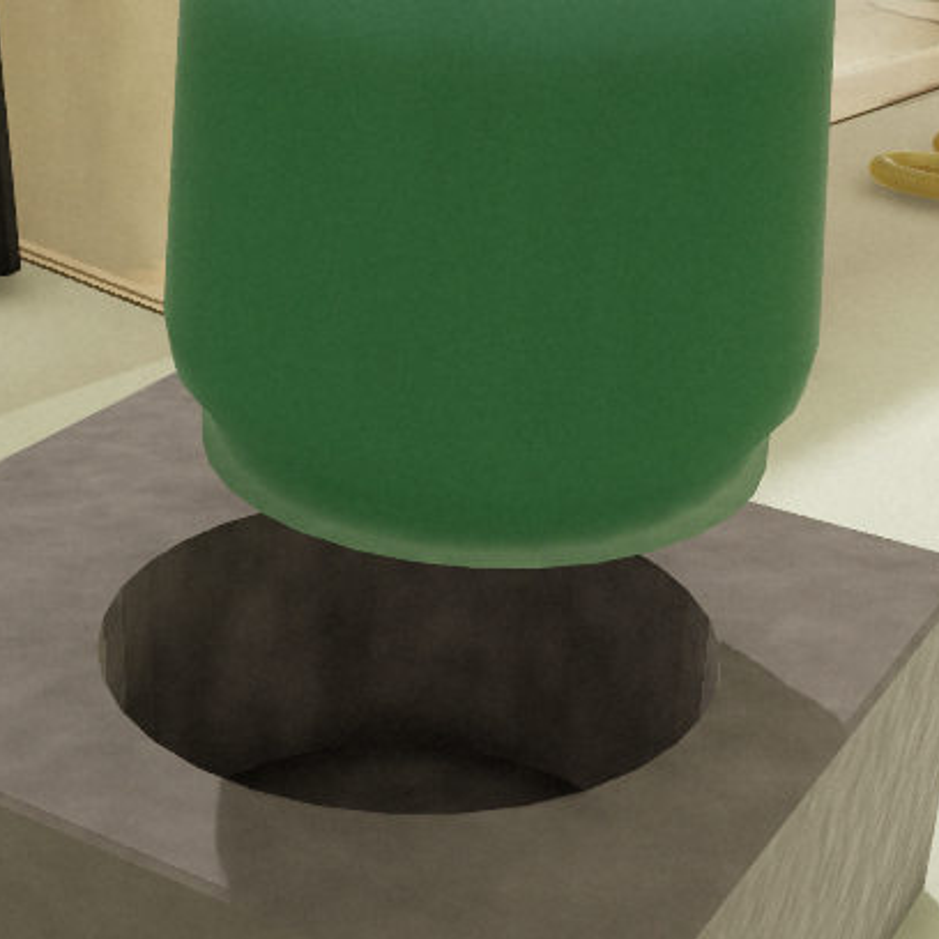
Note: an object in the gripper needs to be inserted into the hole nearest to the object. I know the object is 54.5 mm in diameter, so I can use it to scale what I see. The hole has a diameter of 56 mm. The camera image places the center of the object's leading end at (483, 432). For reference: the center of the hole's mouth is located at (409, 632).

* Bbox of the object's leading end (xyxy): [205, 328, 765, 567]
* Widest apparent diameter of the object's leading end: 560 px
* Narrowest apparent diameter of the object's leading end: 239 px
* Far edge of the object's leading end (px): (483, 328)
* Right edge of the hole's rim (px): (719, 645)
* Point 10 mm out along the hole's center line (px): (412, 535)
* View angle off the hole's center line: 60°
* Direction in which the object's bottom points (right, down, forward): [-0.03, 0.89, 0.45]
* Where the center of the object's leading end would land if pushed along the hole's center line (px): (474, 626)
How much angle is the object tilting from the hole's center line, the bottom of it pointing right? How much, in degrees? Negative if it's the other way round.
0
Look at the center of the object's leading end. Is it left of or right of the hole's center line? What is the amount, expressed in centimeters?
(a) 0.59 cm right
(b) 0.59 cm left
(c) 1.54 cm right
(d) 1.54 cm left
a
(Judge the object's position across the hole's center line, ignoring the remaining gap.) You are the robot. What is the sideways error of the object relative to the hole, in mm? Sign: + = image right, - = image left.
+5.9 mm
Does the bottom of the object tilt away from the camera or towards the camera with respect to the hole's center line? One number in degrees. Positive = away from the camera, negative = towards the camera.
1
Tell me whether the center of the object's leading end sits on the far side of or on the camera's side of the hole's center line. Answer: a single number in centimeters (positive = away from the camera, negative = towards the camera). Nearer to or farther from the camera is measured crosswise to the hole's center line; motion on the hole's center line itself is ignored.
0.15
